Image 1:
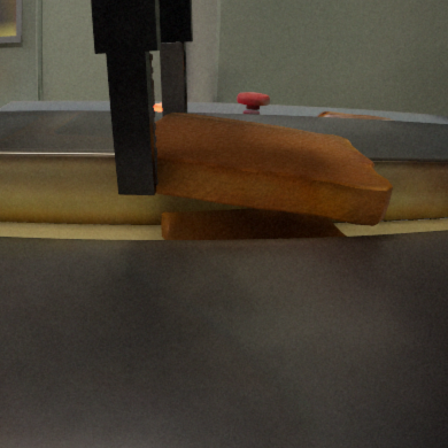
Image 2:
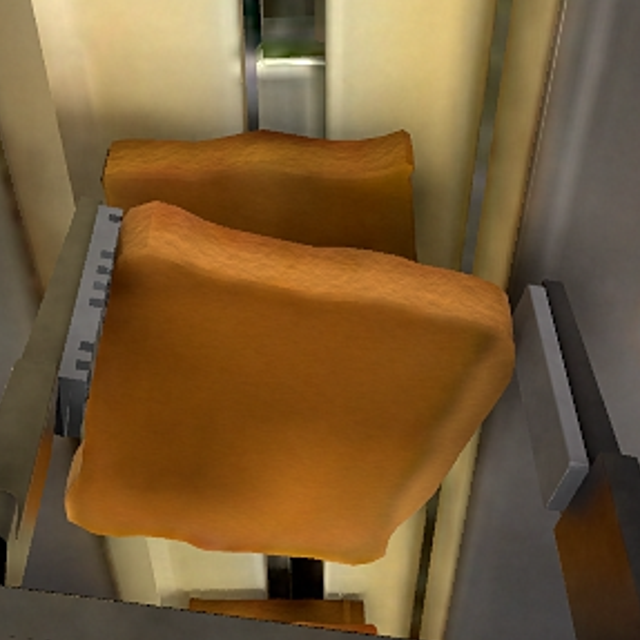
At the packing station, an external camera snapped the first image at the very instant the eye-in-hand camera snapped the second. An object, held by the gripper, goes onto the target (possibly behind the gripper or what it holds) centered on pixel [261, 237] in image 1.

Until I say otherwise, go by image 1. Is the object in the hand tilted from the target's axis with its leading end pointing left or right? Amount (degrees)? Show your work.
Leading end at [256, 174]
10 mm back along its center line: [260, 150]
If it were straight, that would be at [258, 150]
The difference has a component of 1.6 px right
At about 2.52 px/mm, that's 1.6 / 2.52 = 0.6 mm
Its tail end leans asin(0.6 / 10) = 3° that way, so its leading end points left
So: 3° left

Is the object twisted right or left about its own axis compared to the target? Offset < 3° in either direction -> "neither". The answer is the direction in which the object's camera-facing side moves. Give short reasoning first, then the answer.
Across its leading end, its midline runs from [145, 157] to [366, 191]
Matched to the target, that would run from [141, 168] to [355, 178]
So it's rolled about 18° left
So: left
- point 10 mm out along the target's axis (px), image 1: [264, 216]
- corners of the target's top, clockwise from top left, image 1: [158, 208], [317, 204], [384, 270], [174, 286]
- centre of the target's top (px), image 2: [274, 313]
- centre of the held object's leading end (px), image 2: [272, 392]
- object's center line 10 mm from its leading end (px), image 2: [269, 431]
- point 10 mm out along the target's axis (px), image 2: [273, 345]
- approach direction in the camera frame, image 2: [0.02, -0.74, 0.67]
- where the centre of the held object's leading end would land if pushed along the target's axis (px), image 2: [275, 298]
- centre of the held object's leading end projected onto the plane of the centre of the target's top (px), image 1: [250, 237]
